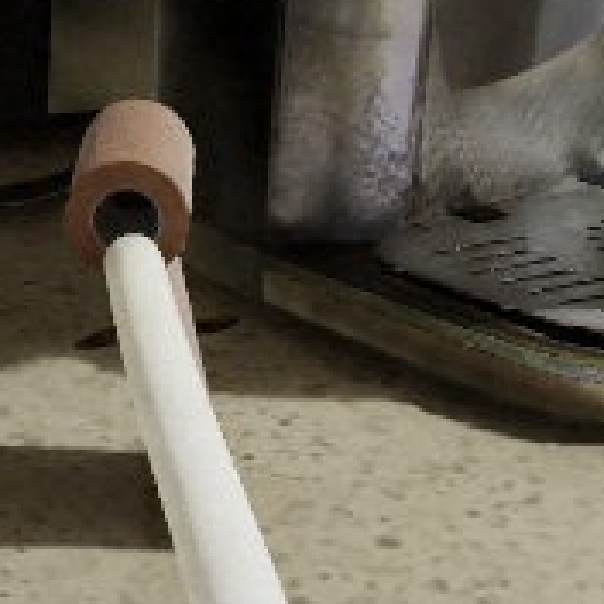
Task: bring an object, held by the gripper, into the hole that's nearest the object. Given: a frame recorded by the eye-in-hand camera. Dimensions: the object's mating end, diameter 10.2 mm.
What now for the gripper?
Tilt the object's rear end 6 degrees left and 2 degrees farther from the camera, pivoting on its leading end. Shift the object 2 mm left and 6 mm closer to the camera. Then guide it straight in.

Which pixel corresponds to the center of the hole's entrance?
(126, 221)

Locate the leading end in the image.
(132, 258)

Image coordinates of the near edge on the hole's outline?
(131, 189)

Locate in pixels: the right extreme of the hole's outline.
(159, 226)

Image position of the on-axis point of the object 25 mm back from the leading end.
(141, 308)

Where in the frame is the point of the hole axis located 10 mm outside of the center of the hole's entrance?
(123, 240)

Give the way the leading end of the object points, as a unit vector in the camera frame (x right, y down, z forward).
[-0.03, -0.38, 0.92]

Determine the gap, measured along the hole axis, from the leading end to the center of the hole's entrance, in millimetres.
0

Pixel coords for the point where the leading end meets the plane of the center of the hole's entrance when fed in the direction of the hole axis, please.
(132, 258)

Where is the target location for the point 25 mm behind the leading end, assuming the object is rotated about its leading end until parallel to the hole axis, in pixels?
(124, 312)
